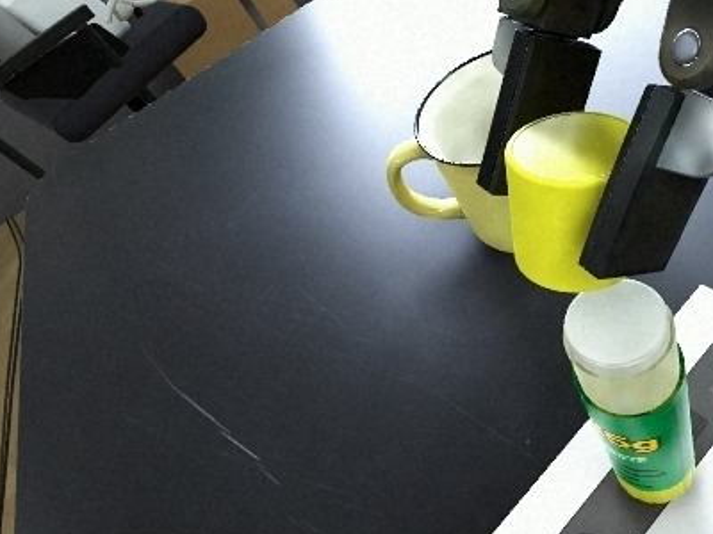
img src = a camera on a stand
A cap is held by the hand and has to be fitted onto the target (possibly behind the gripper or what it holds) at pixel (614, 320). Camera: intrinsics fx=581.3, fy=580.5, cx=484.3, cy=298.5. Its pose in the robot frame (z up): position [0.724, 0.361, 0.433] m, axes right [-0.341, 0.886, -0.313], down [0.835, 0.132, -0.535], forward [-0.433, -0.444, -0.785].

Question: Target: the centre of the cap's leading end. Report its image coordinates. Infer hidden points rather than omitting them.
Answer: [576, 250]

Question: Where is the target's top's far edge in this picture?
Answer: [602, 279]

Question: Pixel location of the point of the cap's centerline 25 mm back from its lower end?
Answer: [575, 160]

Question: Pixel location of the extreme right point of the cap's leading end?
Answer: [638, 241]

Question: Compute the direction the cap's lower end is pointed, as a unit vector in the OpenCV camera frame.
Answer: [0.12, 0.71, 0.69]

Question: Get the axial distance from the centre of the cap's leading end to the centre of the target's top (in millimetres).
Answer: 9.0 mm

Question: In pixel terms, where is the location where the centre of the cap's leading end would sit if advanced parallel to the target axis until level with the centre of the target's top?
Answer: [583, 271]

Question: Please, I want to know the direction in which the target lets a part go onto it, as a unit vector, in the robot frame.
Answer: [0.00, 0.00, -1.00]

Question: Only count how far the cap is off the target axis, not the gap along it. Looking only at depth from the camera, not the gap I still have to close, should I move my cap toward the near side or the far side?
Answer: Toward the near side.

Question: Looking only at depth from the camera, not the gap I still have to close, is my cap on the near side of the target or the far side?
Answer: It's on the far side.

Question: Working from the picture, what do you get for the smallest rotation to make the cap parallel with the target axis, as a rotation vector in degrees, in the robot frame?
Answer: [6, 15, 0]

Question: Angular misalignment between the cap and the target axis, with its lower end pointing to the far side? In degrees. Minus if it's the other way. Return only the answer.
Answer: -10

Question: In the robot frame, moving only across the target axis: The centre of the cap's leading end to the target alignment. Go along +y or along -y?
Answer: +y

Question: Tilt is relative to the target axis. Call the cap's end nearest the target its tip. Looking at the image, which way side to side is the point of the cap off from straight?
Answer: Left

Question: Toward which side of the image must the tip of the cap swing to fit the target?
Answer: Right
